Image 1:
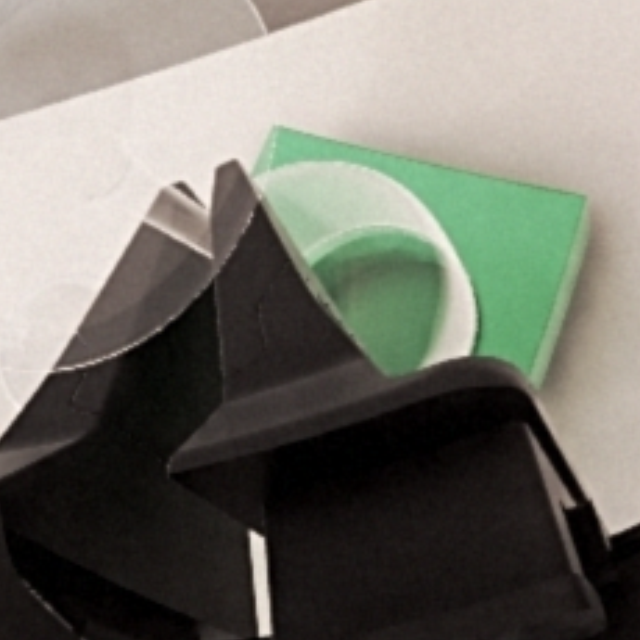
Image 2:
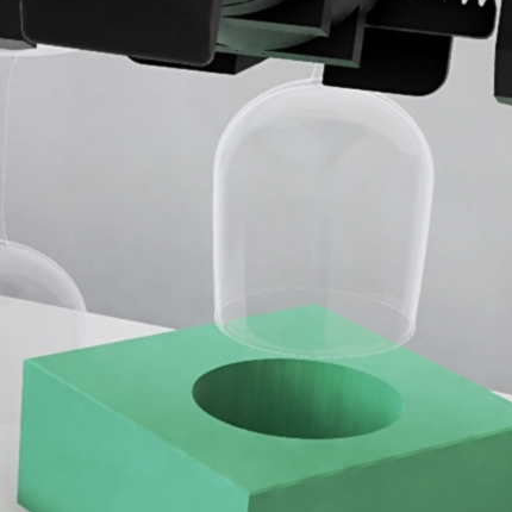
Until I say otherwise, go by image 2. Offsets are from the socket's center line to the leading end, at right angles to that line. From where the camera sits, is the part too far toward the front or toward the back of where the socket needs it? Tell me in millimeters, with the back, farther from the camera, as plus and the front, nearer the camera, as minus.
-4.5 mm
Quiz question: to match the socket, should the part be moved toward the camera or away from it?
Away from it
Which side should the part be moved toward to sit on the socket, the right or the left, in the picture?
left
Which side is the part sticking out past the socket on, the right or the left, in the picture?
right
